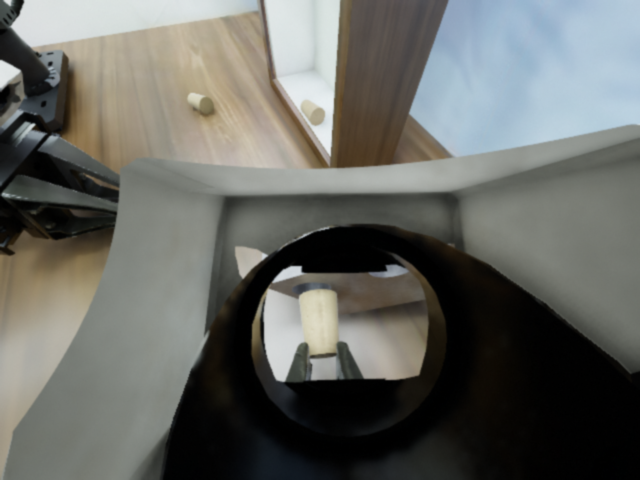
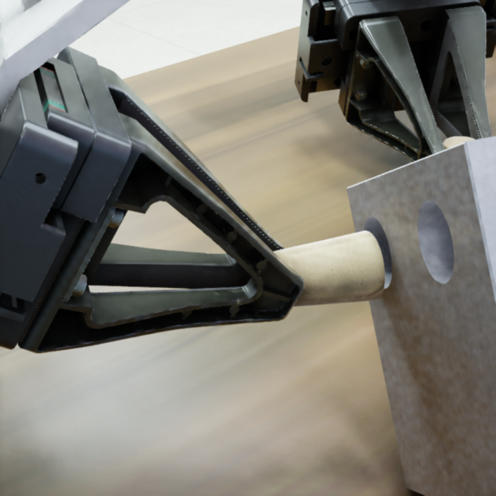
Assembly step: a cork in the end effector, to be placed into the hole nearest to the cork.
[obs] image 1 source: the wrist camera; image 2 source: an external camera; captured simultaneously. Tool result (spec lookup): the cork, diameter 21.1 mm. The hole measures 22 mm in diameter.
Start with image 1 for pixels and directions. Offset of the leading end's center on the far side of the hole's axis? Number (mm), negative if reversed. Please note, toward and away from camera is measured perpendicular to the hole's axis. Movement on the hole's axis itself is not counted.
2
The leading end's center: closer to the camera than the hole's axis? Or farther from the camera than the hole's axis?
Farther
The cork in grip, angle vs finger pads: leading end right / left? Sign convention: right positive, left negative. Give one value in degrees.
-3.3
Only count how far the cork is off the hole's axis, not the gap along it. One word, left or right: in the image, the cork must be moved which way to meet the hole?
left
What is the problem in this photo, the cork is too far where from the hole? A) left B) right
B
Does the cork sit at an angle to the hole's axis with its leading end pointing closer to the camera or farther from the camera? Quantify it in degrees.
Farther, 3.7°
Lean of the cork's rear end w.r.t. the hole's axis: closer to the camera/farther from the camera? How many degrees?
Closer, 3.7°
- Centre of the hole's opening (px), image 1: (311, 289)
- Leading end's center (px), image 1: (317, 296)
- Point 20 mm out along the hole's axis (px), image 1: (313, 327)
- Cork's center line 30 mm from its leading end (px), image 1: (322, 355)
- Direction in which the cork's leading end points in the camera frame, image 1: [-0.08, -0.84, 0.54]
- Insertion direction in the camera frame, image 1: [-0.06, -0.87, 0.49]
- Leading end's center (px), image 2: (370, 265)
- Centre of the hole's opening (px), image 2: (377, 252)
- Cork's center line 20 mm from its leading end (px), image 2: (308, 274)
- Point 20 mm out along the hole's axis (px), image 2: (315, 265)
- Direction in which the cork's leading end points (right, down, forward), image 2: [0.95, -0.14, 0.27]
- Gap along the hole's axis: 4 mm
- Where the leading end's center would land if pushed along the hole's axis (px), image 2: (381, 263)
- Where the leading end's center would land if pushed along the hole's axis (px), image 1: (317, 289)
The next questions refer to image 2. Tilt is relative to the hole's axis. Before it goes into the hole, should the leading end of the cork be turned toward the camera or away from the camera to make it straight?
toward
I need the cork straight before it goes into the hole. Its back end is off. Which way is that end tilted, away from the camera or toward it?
Toward the camera.
